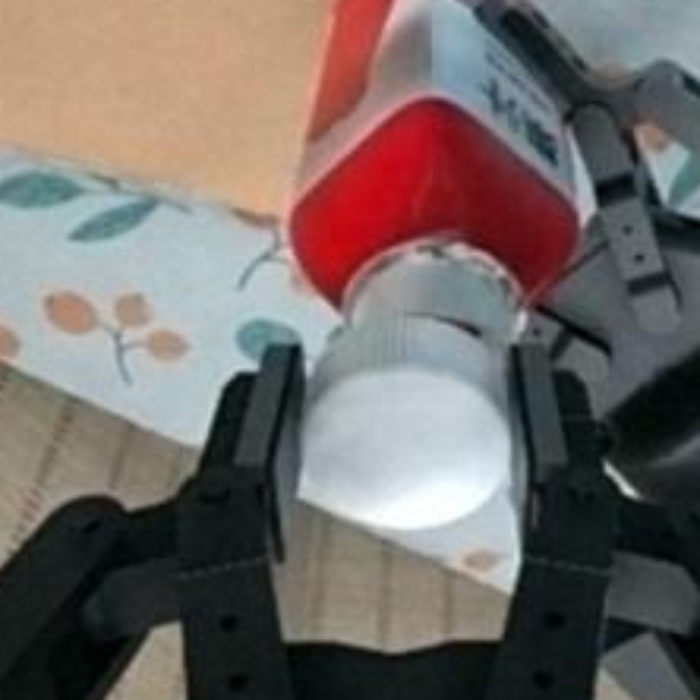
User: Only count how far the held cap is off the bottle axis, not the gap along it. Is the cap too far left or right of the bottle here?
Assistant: left
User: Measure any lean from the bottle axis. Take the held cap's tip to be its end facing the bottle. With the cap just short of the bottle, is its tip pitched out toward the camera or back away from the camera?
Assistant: Back away from the camera
